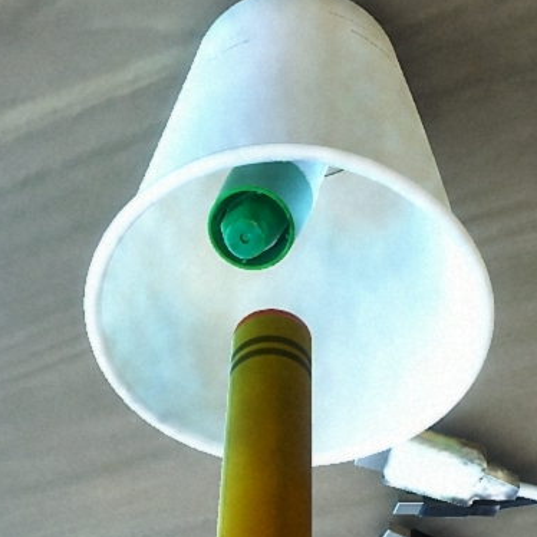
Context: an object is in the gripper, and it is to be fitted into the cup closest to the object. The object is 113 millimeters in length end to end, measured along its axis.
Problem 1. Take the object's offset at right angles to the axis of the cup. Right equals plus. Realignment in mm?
3.0 mm

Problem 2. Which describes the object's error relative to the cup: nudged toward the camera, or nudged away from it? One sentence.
It's nudged toward the camera.

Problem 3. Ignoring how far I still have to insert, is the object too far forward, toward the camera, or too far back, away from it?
It's too far forward.
